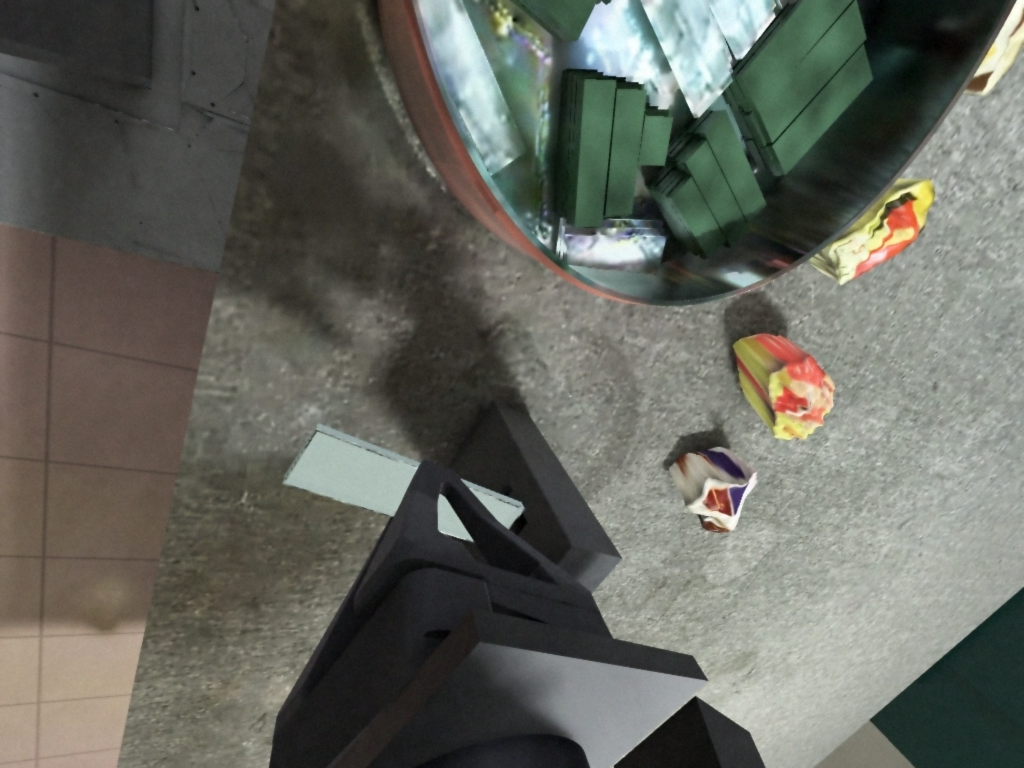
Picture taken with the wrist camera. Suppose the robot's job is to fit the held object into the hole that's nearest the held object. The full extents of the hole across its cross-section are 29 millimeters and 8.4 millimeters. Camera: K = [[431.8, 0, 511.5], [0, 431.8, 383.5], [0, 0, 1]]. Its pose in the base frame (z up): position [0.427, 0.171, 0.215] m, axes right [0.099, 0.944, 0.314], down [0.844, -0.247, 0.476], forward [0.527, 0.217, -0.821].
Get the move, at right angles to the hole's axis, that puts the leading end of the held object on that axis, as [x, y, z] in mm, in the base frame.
[3.5, -3.0, 3.3]
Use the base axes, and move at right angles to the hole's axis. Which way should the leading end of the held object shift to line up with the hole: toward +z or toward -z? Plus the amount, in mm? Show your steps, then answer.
Move toward the bottom of the picture ≈ 5.6 mm, along [0.59, -0.51, 0.63]
Move further from the camera ≈ 0.4 mm, along [0.48, -0.41, -0.78]
z: 5.6 × 0.63 + 0.4 × -0.78 = 3.2 mm
Answer: +z, 3.2 mm
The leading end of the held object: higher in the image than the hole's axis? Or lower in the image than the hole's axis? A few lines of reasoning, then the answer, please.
Leading end at (507, 525), hole at (507, 538)
Gap along the axis ≈ 1.6 mm
Pushed straight in, it lands at (510, 526)
Its miss has a component of 12.8 px toward the top of the picture
Scale that way ≈ 2.28 px/mm
Offset = 12.8 / 2.28 = 5.6 mm
Answer: higher
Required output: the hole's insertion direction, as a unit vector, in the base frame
[0.65, 0.76, 0.00]
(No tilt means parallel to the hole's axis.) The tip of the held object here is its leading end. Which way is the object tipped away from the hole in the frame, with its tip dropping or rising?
dropping
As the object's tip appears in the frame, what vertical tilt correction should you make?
Tip tilted up
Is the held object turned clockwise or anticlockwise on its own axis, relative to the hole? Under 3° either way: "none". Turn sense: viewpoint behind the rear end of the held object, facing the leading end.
none
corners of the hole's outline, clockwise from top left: (521, 509), (527, 522), (492, 567), (488, 553)
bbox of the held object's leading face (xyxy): [490, 502, 525, 548]
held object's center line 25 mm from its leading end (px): (463, 510)
